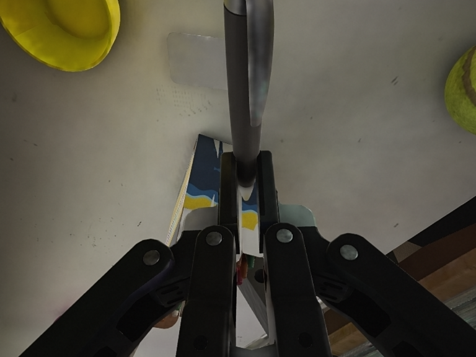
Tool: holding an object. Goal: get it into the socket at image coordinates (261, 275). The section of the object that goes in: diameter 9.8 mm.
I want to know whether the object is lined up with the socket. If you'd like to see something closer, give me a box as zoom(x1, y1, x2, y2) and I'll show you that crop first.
zoom(130, 90, 390, 350)
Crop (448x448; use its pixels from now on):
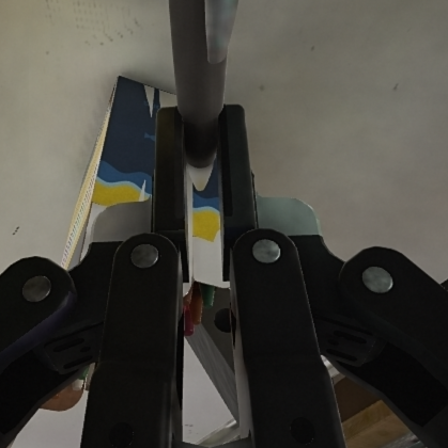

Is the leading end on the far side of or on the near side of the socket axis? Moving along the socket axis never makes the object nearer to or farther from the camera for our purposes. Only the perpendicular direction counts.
near side

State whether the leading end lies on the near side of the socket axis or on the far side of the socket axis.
near side

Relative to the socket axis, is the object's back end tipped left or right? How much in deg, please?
1° right

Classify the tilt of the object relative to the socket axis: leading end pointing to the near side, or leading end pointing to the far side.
far side

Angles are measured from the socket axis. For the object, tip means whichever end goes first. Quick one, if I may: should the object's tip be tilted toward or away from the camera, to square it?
Toward
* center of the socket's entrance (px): (227, 320)
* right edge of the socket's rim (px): (240, 320)
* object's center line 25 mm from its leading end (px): (199, 153)
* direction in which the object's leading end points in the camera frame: [0.03, 0.43, 0.90]
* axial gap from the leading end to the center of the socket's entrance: 0.0971 m
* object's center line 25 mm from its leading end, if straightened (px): (200, 126)
